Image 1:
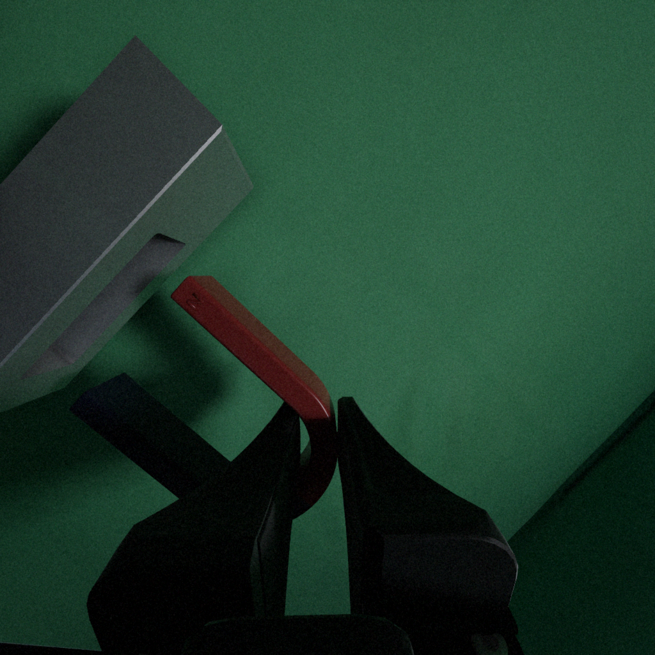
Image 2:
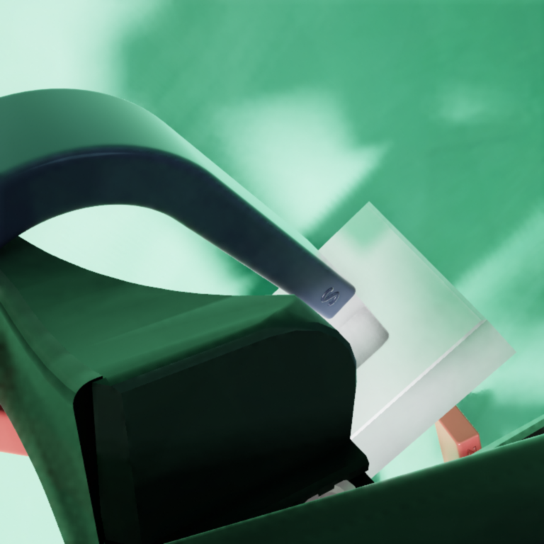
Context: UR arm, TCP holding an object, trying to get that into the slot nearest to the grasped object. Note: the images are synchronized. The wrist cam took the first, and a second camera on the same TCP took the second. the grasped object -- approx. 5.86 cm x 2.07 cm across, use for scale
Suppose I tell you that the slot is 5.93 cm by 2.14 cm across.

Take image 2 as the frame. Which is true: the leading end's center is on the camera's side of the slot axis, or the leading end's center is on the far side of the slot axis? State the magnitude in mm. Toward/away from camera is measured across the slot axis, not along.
Far side, 1.9 mm
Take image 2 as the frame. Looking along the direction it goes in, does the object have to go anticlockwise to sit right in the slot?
No
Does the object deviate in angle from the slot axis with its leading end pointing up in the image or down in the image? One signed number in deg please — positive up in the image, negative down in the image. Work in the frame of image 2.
0
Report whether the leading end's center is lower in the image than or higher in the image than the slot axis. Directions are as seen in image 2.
Higher
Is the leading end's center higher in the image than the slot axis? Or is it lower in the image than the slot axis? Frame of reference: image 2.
Higher
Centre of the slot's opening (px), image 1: [110, 305]
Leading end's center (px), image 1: [143, 337]
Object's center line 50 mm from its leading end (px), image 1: [253, 434]
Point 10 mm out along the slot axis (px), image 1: [134, 327]
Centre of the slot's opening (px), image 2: [274, 389]
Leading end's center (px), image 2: [243, 359]
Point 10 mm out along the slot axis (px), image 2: [251, 379]
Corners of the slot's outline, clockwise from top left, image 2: [172, 434], [339, 275], [392, 336], [207, 505]
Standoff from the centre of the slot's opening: 13.1 mm
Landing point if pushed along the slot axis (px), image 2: [273, 372]
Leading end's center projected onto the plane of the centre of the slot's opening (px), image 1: [112, 310]
